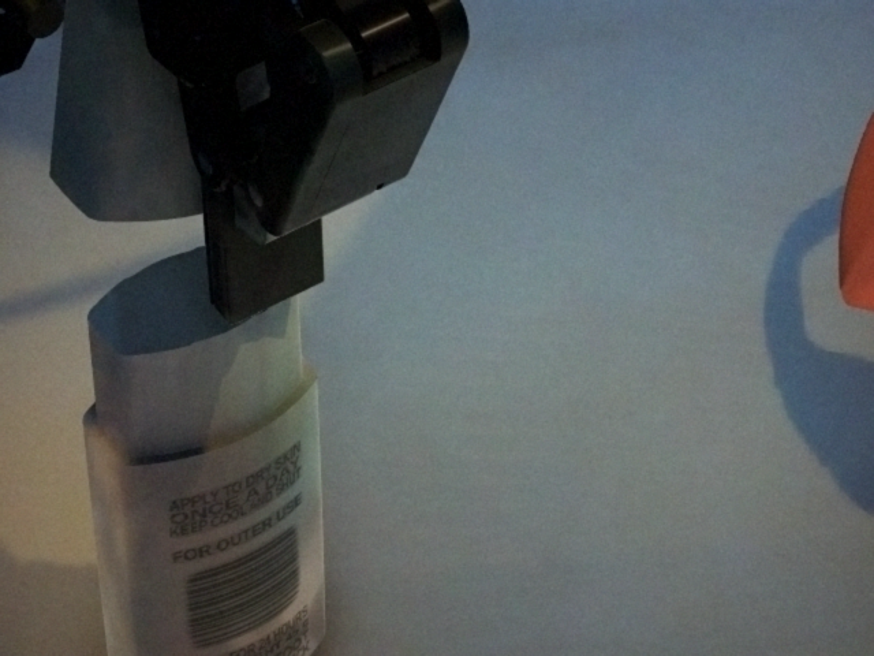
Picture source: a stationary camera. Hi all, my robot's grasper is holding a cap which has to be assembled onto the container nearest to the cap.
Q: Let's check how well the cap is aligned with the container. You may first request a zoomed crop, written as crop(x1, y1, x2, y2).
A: crop(0, 0, 410, 410)
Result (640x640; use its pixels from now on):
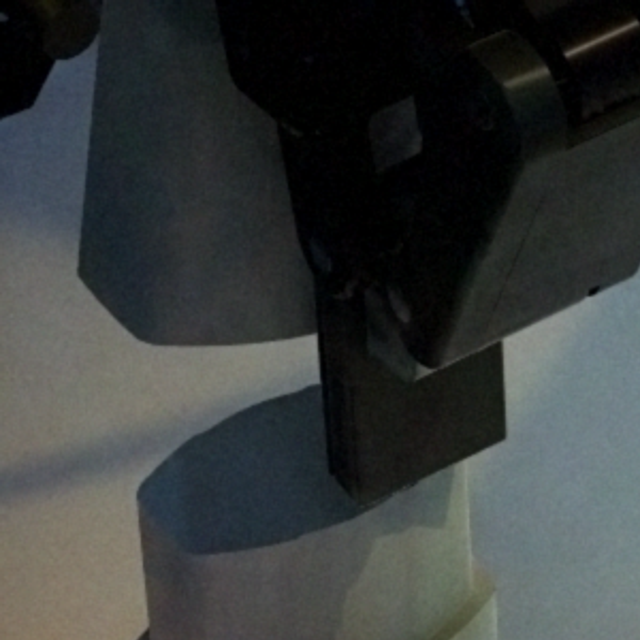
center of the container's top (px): [303, 461]
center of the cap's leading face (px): [271, 261]
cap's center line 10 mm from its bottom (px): [278, 192]
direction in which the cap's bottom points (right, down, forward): [-0.14, 0.78, 0.61]
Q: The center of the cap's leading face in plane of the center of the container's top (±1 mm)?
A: no
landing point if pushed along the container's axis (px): [283, 438]
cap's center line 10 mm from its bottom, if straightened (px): [266, 195]
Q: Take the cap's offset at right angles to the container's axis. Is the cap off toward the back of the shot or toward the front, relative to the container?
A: Toward the back
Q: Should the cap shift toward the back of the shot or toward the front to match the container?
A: Toward the front
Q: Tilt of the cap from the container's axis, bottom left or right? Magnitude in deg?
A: left, 8.3°
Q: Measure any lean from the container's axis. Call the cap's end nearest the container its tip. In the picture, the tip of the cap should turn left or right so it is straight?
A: right
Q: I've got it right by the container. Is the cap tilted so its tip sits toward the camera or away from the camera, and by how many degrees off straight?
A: Tip toward the camera, 2.9°
